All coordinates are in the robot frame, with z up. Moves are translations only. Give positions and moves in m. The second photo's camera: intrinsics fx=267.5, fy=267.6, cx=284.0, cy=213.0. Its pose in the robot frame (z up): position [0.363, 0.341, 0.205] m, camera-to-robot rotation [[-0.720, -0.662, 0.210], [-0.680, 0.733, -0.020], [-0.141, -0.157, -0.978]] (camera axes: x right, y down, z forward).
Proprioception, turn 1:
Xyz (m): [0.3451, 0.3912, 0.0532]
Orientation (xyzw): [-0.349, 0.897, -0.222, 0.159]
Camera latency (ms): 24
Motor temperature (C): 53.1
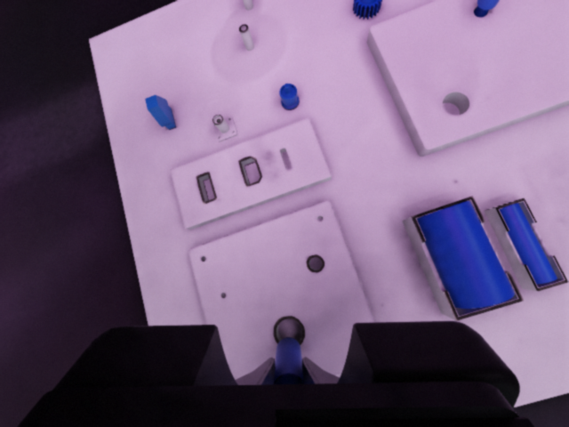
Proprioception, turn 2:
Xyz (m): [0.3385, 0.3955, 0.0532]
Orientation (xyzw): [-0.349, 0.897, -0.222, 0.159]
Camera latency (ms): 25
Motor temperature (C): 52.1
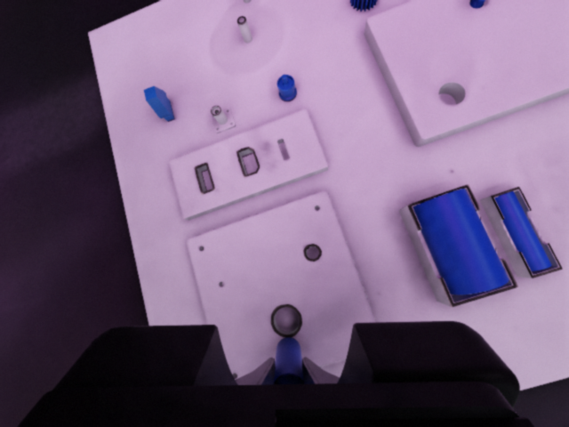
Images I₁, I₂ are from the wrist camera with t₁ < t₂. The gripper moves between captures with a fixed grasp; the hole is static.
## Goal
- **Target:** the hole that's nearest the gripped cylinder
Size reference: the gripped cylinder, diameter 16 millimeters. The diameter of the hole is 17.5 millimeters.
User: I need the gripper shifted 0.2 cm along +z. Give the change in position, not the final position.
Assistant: [0.0000, 0.0000, 0.0020]
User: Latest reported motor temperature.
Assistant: 52.1 C
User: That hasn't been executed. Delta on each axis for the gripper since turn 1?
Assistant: [-0.0066, 0.0043, 0.0000]
